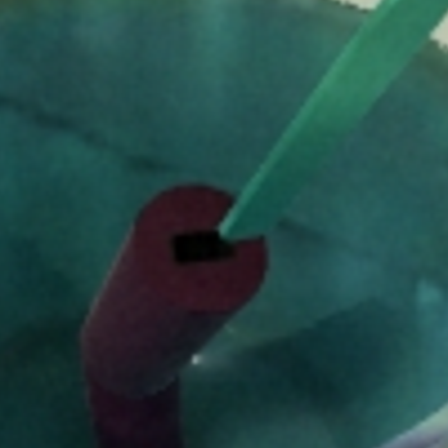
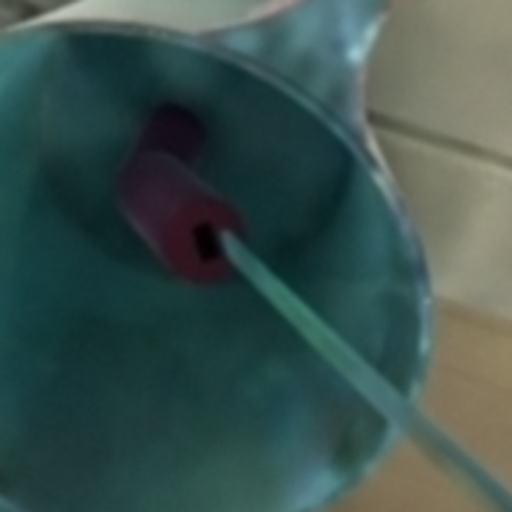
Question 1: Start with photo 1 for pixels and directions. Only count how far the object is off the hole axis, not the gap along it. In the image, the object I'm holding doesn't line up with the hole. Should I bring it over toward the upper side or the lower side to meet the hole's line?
upper
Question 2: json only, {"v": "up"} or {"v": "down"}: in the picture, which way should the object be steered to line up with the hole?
{"v": "up"}
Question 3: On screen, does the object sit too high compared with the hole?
No
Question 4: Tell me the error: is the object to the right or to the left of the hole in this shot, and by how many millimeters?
To the right, 1.8 millimeters
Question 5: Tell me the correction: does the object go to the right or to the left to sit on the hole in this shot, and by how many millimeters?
To the left, 1.8 millimeters
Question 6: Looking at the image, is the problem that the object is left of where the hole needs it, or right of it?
It's right of it.
